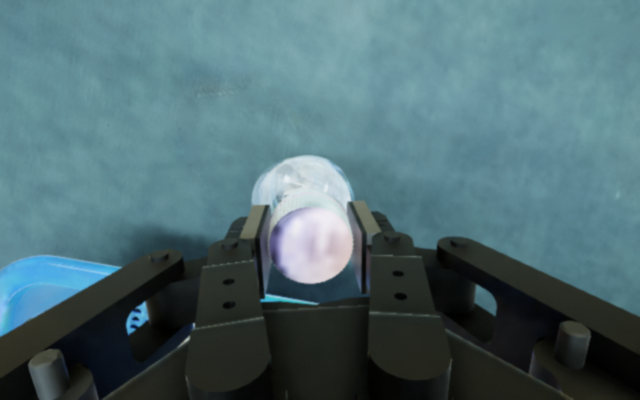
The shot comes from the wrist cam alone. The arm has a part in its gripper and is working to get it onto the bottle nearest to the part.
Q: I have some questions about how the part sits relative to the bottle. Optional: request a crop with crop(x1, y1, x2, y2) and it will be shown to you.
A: crop(260, 170, 410, 320)
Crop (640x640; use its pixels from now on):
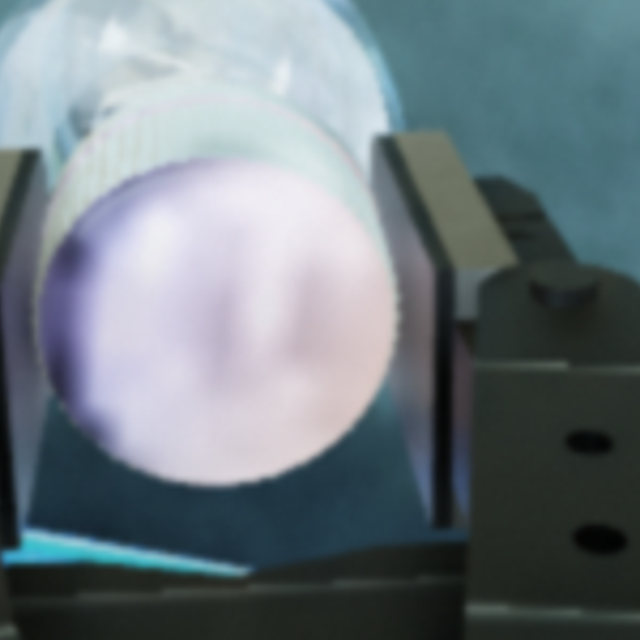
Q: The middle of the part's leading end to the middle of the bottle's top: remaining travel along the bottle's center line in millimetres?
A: Unclear from nearly end-on: roughly 0 to 15 mm. A look from the side would help.
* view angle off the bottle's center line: 10 deg
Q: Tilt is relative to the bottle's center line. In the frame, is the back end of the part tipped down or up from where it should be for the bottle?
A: down
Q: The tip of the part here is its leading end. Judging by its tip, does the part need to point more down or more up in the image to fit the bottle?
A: down
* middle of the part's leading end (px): x=212, y=241
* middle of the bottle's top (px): x=183, y=216
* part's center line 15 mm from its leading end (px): x=215, y=304
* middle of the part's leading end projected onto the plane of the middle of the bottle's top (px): x=212, y=234
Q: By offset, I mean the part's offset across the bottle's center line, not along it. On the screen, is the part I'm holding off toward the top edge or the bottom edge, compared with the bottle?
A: bottom
